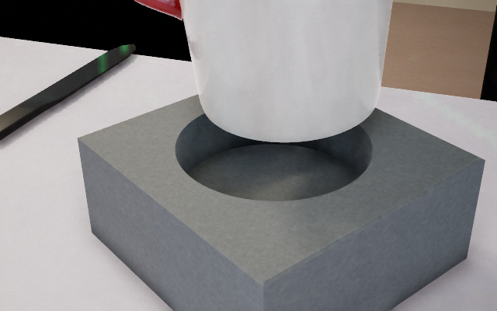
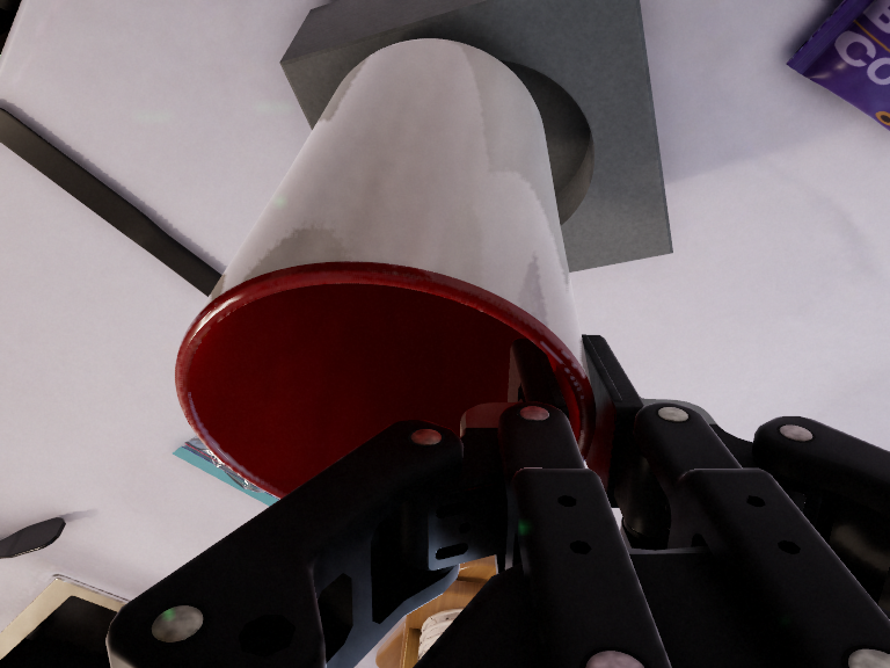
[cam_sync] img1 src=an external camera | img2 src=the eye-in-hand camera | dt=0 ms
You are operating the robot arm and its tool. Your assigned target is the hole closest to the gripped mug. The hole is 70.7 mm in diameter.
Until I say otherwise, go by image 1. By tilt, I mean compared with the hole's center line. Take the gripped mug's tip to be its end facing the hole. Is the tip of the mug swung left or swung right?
It's swung right.
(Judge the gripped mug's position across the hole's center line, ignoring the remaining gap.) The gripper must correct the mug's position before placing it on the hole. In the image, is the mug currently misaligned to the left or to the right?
To the right
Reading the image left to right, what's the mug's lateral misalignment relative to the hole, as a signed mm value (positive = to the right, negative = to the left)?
+5.4 mm
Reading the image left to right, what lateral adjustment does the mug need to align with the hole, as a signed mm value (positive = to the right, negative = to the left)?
-5.4 mm
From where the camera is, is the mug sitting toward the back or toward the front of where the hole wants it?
back
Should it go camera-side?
Yes.
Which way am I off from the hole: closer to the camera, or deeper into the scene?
Deeper into the scene.
